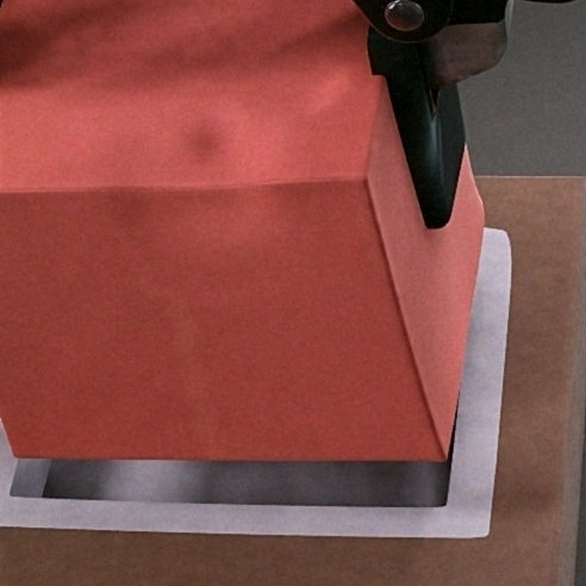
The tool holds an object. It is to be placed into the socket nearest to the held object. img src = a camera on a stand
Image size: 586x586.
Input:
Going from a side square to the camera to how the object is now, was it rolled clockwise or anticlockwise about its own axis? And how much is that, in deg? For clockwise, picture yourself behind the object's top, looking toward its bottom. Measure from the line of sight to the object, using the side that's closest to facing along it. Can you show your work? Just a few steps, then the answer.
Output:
Across its bottom, its midline runs from [57, 328] to [472, 323]
Square to the camera, that would run from [52, 373] to [469, 279]
So it's rolled about 18° clockwise
=> 18 degrees clockwise

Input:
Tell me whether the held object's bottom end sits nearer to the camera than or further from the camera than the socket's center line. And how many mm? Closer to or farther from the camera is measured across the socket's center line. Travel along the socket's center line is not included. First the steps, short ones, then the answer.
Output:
Bottom at [262, 326], socket at [252, 367]
Gap along the axis ≈ 11.7 mm
Pushed straight in, it lands at [268, 383]
Its miss has a component of 17.5 px nearer to the camera
Scale that way ≈ 4.16 px/mm
Offset = 17.5 / 4.16 = 4.2 mm
=> 4.2 mm nearer

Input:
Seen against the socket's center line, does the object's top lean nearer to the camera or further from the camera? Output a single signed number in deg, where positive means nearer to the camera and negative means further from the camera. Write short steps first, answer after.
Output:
If it were straight, the object would be seen about 50° from end-on
It's seen about 49° from end-on
Its top leans 50 - 49 = 1° nearer to the camera, so its bottom points further from the camera
=> 1

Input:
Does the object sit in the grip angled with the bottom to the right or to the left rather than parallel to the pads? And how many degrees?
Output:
1 degree left

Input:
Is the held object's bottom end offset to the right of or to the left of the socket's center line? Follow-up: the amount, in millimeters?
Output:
2.3 mm right

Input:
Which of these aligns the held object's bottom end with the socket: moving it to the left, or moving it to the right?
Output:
Left

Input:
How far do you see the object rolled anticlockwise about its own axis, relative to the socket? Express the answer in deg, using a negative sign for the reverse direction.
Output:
-3

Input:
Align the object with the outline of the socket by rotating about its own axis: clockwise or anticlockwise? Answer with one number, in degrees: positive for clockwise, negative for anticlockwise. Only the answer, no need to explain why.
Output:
-3

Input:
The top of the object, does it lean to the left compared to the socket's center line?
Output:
Yes

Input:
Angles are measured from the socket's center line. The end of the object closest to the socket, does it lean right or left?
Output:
It leans right.
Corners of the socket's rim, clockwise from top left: [80, 242], [476, 247], [446, 508], [6, 500]
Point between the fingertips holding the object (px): [232, 217]
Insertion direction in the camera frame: [0.05, 0.78, 0.62]
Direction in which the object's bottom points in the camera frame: [0.12, 0.76, 0.64]
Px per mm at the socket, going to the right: 6.4
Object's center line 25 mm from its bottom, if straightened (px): [247, 197]
